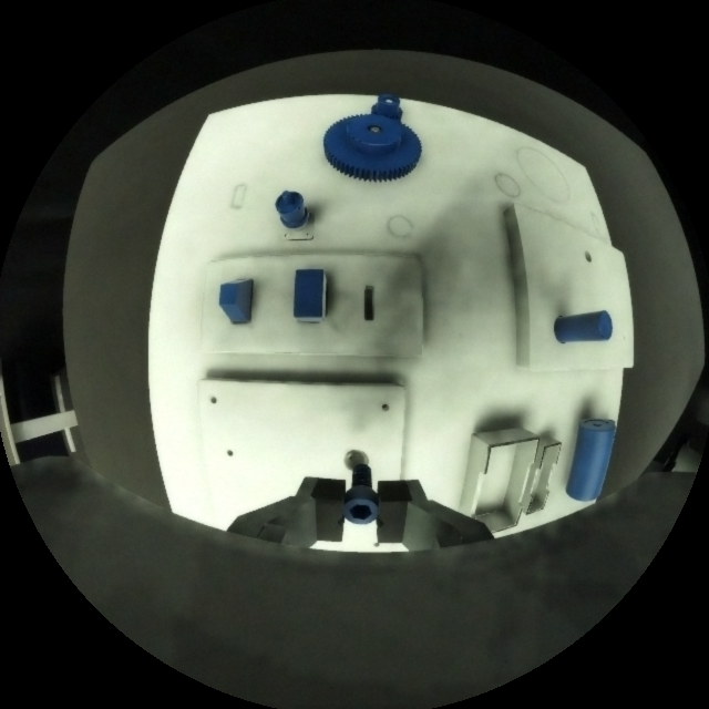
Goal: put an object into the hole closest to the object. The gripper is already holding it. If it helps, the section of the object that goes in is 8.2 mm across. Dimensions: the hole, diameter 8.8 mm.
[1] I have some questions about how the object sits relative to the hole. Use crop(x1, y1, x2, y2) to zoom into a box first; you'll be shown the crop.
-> crop(310, 400, 430, 520)
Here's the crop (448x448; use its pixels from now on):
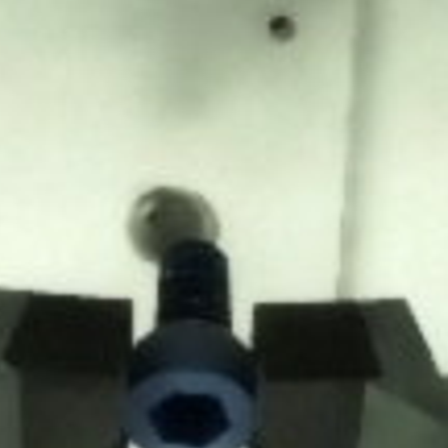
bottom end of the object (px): (194, 266)
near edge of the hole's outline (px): (170, 201)
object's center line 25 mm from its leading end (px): (188, 399)
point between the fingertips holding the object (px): (191, 352)
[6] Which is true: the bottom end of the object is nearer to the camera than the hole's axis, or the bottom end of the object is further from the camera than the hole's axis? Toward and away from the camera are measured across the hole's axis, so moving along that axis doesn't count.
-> nearer
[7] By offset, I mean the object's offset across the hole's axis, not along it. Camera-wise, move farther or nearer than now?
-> Farther
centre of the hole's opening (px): (173, 230)
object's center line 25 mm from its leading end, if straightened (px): (209, 385)
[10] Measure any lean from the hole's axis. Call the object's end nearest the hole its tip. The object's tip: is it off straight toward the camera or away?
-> Toward, by 3°.
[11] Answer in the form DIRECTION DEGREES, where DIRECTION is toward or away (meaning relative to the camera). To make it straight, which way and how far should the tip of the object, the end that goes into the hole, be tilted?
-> away 3
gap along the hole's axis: 19.1 mm
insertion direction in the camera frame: [-0.03, -0.01, 1.00]
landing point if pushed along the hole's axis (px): (186, 202)
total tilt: 6°
